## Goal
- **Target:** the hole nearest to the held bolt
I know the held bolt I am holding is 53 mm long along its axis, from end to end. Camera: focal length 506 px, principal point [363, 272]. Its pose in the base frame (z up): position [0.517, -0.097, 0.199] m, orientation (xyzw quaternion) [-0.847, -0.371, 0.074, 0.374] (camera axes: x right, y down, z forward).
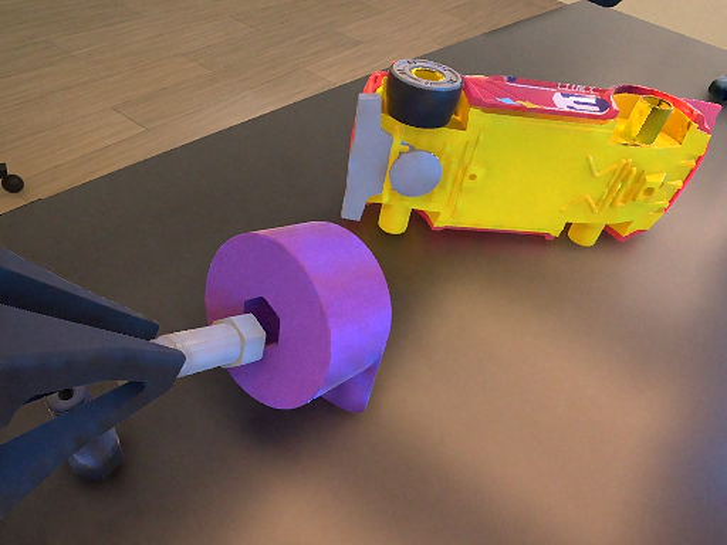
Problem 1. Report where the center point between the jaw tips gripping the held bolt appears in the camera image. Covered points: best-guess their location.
[163, 354]
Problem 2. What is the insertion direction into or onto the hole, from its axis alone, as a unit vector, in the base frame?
[0.00, 0.94, -0.33]
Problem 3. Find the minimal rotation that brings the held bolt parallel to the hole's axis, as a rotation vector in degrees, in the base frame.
[9, 0, 0]
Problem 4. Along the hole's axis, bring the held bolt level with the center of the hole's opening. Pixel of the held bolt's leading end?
[253, 335]
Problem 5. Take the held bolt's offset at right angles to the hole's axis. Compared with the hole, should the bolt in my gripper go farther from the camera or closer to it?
It should go closer to the camera.
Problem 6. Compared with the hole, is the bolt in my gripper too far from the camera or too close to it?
It's too far from the camera.
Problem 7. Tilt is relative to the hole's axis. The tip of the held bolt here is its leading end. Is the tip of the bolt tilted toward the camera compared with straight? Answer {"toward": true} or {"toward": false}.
{"toward": false}
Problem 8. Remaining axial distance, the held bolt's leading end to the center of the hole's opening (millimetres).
3.0 mm
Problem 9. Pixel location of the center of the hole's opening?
[260, 323]
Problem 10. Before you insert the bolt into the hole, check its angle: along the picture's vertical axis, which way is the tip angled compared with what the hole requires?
Down
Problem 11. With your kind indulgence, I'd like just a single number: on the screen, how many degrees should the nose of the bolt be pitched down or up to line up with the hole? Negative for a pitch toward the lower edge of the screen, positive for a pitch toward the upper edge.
+5°
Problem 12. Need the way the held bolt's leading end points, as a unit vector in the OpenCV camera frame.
[0.54, -0.07, 0.84]
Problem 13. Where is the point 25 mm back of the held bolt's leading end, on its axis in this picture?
[196, 350]
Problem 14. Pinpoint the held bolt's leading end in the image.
[247, 337]
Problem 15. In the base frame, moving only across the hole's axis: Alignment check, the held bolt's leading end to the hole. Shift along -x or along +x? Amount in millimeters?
+x, 1.4 mm
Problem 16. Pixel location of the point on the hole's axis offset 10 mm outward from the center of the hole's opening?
[240, 330]
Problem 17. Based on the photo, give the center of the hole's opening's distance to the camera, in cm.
20.4 cm
